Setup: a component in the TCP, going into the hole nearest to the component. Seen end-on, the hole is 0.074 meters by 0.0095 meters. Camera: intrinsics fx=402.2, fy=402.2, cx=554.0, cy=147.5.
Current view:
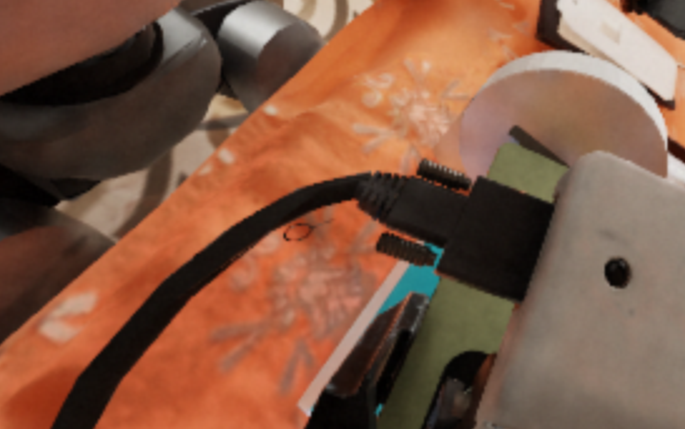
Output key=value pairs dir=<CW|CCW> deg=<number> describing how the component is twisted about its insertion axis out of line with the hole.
dir=CCW deg=15
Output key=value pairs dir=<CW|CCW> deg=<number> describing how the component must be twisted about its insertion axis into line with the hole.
dir=CW deg=15
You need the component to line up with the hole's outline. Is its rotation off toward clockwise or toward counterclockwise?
It's off toward counterclockwise.
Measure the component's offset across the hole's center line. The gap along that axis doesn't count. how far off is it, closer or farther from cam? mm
closer, 3.9 mm
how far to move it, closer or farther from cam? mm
farther, 3.9 mm
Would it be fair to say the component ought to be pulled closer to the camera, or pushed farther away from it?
pushed
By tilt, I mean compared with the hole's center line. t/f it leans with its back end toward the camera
false
